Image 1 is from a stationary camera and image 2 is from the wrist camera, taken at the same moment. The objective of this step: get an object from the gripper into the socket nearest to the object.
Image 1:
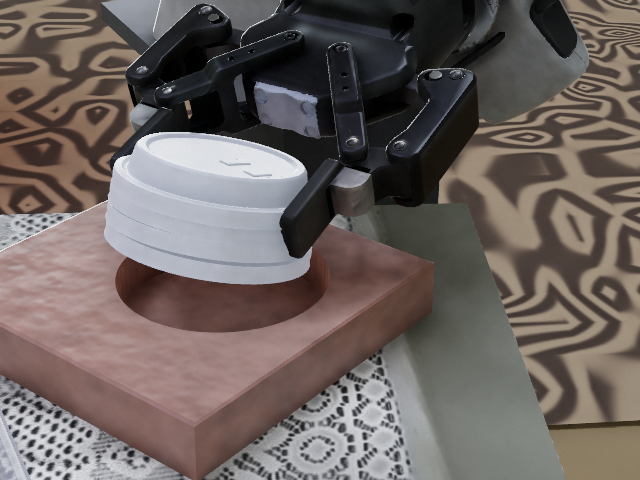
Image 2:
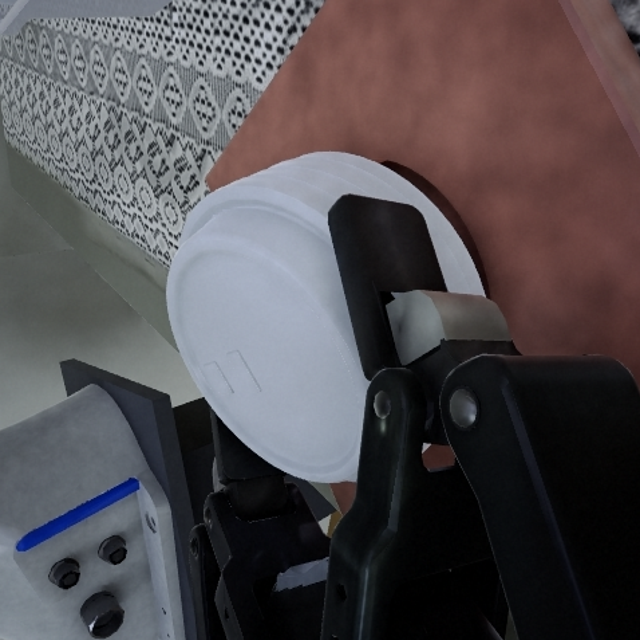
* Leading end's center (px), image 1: x=207, y=248
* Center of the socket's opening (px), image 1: x=223, y=275
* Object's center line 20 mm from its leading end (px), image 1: x=215, y=200
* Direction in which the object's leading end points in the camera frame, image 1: [-0.18, 0.95, 0.27]
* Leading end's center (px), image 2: x=356, y=299
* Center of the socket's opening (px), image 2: x=370, y=305
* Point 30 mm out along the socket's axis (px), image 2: x=291, y=327
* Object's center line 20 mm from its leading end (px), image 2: x=310, y=333
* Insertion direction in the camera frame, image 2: [0.72, -0.22, 0.66]
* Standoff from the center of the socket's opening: 11 mm
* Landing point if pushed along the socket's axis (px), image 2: x=381, y=292
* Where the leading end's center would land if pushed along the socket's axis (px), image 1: x=208, y=271
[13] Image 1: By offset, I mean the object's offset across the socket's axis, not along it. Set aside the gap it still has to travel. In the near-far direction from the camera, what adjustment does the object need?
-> Move it nearer the camera.
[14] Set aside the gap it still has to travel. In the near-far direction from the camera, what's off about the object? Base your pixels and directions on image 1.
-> It's too far from the camera.
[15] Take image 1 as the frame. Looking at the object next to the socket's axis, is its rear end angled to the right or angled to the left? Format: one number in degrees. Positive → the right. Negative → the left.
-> 11.1
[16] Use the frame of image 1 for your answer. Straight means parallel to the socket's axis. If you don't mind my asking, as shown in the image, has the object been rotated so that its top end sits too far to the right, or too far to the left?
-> Its top end sits 11.1° too far to the right.
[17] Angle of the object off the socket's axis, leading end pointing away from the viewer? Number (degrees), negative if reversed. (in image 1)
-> -11.6
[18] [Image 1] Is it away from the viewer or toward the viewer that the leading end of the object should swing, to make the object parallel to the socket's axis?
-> Away
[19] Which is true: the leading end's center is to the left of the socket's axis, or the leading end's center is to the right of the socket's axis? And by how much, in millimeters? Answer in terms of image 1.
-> 6 mm left
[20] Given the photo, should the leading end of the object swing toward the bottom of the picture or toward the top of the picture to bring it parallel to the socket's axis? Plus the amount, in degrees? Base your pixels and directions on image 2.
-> 15.7° down
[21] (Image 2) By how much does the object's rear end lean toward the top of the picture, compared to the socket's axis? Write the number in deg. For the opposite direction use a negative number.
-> -15.7
